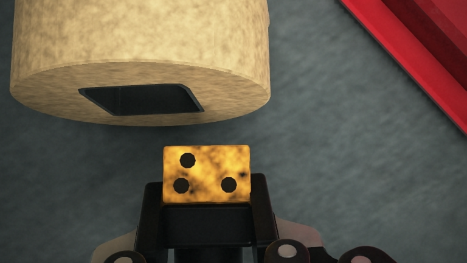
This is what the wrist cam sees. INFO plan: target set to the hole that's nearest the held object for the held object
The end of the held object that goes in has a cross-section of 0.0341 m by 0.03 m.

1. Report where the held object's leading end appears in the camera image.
(207, 152)
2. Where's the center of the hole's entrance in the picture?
(145, 101)
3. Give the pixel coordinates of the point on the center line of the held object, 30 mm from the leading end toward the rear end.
(208, 239)
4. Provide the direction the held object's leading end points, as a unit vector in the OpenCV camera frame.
[-0.02, -0.98, 0.19]
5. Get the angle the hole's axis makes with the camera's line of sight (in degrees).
76°
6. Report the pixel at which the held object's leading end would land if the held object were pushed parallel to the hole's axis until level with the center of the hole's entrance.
(207, 100)
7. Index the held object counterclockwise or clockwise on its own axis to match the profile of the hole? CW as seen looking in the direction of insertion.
Counterclockwise
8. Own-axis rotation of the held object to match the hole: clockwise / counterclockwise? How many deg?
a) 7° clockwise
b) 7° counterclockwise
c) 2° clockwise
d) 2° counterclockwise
b
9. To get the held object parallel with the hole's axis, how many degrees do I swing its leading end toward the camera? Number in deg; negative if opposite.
0
